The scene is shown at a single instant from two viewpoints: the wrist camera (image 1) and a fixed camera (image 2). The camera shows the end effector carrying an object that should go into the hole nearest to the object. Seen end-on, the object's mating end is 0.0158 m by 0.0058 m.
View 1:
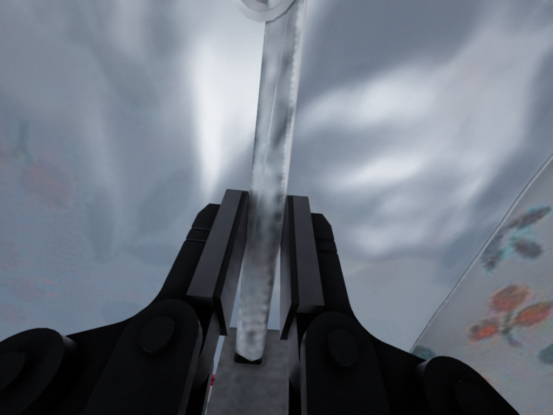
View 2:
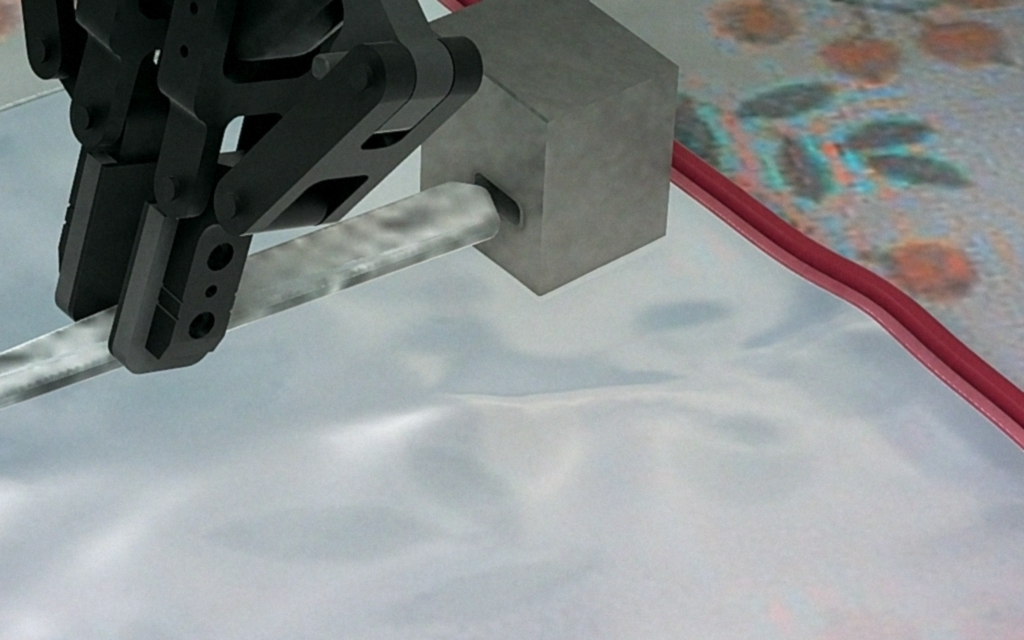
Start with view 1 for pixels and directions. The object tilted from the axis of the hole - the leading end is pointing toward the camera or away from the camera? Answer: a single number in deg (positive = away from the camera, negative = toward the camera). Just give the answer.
4

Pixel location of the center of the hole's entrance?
(248, 357)

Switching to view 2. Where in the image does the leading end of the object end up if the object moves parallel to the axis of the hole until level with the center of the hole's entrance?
(496, 198)

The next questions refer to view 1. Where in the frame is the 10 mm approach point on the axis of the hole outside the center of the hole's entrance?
(249, 346)

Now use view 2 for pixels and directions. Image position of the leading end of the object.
(490, 200)

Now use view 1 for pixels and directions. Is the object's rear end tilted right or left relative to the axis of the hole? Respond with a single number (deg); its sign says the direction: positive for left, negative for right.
0

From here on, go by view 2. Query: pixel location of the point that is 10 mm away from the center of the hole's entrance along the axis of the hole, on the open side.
(461, 214)

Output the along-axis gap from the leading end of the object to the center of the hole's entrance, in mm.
1.6 mm

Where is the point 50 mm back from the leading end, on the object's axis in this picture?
(306, 268)

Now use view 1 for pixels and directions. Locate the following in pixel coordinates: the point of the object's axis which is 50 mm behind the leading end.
(255, 296)

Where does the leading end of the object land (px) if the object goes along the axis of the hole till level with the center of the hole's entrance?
(249, 357)

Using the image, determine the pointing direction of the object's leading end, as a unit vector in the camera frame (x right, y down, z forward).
[-0.12, 0.88, 0.47]

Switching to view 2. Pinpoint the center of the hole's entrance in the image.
(497, 199)

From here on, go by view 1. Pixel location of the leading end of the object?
(249, 355)

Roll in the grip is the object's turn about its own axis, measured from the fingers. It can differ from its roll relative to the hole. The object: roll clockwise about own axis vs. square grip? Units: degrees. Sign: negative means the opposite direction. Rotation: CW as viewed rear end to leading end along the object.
16

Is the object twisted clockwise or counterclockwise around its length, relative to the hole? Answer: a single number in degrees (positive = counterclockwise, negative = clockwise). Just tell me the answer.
-15

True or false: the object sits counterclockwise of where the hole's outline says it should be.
False.

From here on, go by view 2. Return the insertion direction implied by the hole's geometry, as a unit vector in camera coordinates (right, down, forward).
[0.79, -0.36, 0.49]
